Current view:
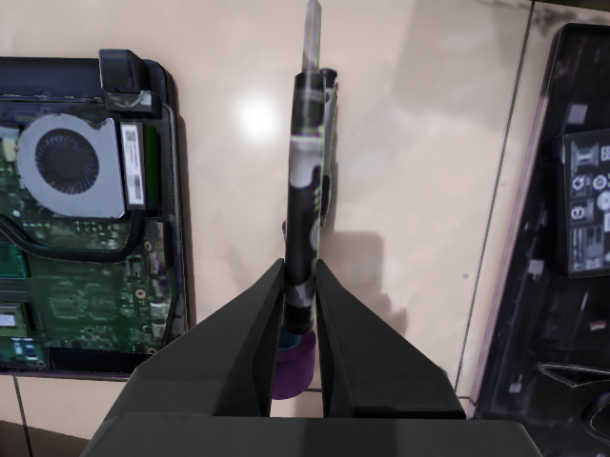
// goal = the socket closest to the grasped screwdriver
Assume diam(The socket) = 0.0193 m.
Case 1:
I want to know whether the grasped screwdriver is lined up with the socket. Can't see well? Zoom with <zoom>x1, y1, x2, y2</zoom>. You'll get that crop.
<zoom>170, 210, 370, 410</zoom>
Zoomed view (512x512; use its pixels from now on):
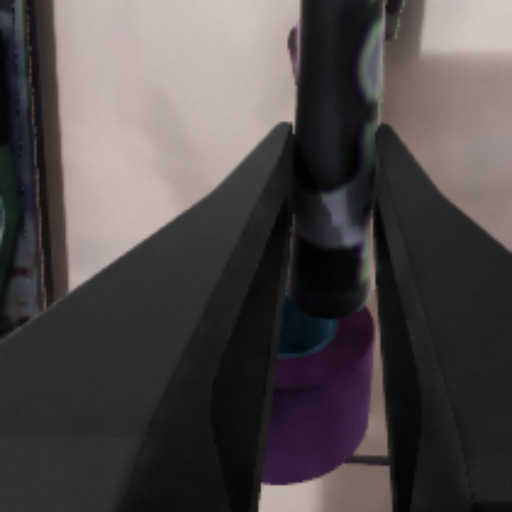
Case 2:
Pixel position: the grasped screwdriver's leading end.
(329, 291)
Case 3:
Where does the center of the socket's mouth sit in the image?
(288, 322)
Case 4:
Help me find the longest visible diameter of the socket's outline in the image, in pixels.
88 px
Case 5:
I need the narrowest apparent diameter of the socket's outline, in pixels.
58 px
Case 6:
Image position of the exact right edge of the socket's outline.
(332, 323)
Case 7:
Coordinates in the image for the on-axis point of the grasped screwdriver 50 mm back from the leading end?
(338, 78)
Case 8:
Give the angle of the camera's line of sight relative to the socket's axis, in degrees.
54°
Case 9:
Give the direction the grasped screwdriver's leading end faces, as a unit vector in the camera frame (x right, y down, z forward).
[-0.05, 0.95, 0.32]
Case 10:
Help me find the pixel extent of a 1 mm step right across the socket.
4.5
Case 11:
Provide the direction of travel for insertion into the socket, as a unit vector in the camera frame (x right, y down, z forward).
[-0.05, 0.98, 0.17]
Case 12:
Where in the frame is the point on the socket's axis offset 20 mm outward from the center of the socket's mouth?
(291, 238)
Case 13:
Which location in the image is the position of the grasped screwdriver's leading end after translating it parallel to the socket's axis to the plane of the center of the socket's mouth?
(327, 325)
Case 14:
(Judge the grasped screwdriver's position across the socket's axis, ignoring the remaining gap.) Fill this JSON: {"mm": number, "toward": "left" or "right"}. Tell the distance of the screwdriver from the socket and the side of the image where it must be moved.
{"mm": 8.8, "toward": "left"}
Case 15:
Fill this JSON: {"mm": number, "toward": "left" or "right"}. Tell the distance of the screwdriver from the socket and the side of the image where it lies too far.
{"mm": 8.8, "toward": "right"}
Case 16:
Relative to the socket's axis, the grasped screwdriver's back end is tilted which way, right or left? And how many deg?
Left, 1°
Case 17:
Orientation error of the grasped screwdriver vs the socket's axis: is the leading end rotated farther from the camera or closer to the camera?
Farther
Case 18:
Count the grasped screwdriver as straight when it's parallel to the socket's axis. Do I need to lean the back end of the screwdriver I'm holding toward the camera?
No.
